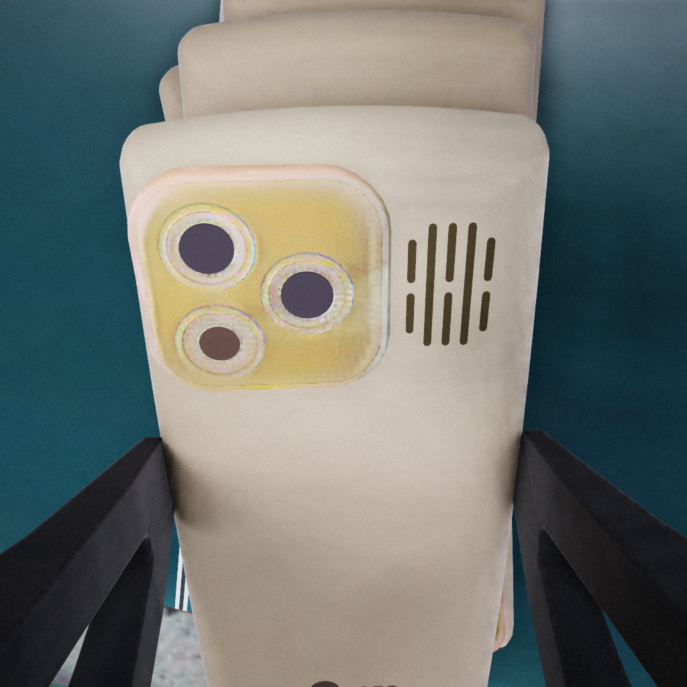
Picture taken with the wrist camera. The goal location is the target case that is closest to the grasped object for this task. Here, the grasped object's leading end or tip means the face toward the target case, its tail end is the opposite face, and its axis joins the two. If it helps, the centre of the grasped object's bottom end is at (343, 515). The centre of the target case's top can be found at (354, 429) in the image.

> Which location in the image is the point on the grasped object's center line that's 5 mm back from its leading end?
(344, 538)
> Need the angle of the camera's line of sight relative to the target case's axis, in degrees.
34 degrees
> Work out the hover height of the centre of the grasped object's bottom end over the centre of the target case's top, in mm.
14 mm
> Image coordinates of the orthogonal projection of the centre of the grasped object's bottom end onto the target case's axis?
(343, 476)
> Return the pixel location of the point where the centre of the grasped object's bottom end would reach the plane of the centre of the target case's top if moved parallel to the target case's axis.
(355, 465)
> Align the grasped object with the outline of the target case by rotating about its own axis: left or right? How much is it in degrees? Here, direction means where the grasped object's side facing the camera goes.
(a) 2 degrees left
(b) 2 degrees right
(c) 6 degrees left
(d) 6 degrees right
a
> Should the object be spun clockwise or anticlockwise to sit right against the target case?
anticlockwise
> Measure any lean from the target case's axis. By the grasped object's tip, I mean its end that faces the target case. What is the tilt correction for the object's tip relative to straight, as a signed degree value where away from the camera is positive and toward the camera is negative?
+5°
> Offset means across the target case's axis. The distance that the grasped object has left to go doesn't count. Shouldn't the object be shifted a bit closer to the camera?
Yes
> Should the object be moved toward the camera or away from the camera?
toward the camera
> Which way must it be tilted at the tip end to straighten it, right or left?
right
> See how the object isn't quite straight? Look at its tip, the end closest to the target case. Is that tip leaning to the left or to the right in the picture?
Left
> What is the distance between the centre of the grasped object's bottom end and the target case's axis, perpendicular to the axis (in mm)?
8 mm
